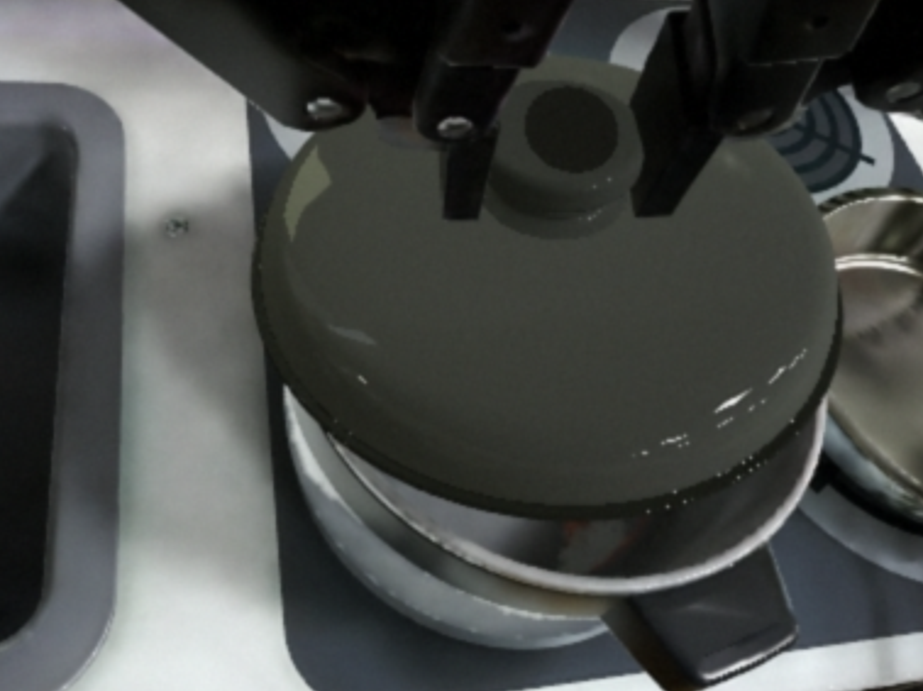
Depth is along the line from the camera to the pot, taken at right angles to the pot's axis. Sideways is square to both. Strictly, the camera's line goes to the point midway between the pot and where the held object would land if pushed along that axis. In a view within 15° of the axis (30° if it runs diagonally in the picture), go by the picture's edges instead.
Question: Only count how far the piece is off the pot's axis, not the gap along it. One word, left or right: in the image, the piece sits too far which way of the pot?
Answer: left
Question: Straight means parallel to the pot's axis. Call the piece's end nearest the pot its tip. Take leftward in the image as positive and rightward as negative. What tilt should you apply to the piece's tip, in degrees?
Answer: 13°
